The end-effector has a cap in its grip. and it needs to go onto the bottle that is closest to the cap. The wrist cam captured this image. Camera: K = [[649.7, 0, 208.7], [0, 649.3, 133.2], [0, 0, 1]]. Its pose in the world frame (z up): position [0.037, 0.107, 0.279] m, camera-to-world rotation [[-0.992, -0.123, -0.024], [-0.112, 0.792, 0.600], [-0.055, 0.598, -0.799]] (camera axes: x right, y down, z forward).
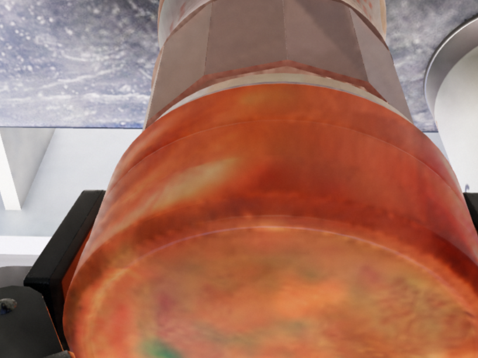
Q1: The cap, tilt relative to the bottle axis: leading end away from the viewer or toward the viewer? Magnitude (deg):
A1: 0°
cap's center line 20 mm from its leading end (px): (279, 281)

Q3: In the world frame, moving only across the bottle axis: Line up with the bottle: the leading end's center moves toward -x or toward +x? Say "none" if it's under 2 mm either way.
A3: none

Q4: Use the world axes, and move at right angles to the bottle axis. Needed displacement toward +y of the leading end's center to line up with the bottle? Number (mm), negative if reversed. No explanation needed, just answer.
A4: 3

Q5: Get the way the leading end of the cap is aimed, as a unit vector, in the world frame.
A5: [-0.04, -0.01, -1.00]
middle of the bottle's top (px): (275, 185)

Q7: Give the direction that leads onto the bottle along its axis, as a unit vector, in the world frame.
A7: [0.00, 0.00, -1.00]
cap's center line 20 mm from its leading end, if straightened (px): (283, 281)

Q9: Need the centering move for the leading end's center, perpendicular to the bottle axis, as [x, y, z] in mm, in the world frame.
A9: [0.2, 3.0, 0.0]
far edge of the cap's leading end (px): (284, 308)

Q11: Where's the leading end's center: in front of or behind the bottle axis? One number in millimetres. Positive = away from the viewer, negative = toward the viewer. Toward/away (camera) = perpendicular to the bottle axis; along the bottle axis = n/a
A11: -3

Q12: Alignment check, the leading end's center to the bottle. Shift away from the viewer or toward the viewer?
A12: away
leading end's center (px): (280, 206)
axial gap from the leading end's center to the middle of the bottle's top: 10 mm
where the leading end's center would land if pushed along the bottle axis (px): (278, 175)
